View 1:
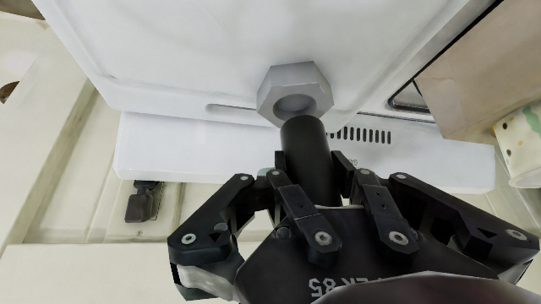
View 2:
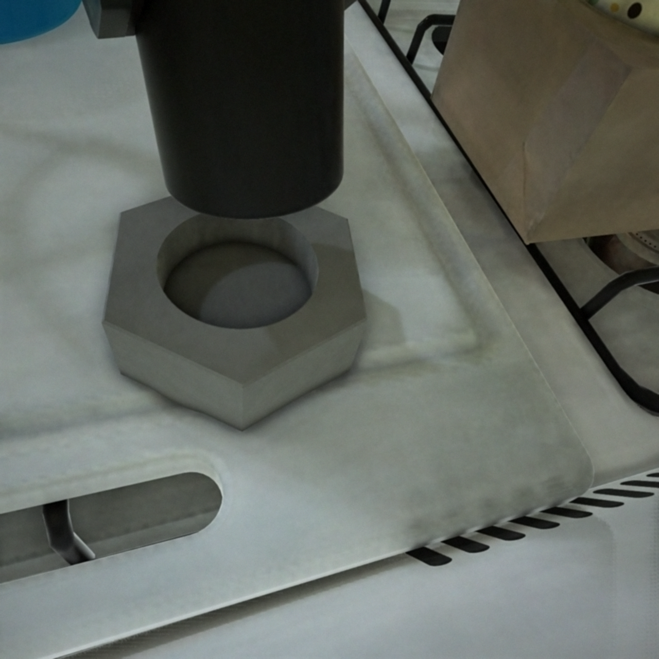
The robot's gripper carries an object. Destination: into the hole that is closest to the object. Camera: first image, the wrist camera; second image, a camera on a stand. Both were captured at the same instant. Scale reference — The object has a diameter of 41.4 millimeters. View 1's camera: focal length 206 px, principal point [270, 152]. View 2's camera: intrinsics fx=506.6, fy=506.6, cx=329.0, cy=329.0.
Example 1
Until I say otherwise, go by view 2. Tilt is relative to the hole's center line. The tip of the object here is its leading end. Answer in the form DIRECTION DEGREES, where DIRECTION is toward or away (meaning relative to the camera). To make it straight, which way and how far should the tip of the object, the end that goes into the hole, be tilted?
away 14.1
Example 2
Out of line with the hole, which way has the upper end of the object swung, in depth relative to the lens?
Away from the lens
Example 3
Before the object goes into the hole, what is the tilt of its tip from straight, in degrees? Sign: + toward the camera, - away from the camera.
+14.1°
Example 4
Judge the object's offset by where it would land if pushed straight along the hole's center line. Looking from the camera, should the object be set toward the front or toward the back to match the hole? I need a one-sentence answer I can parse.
It should be set toward the front.
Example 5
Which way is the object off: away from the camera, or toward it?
away
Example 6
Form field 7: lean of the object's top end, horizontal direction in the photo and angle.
Left, 7.1°
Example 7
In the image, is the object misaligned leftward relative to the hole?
No
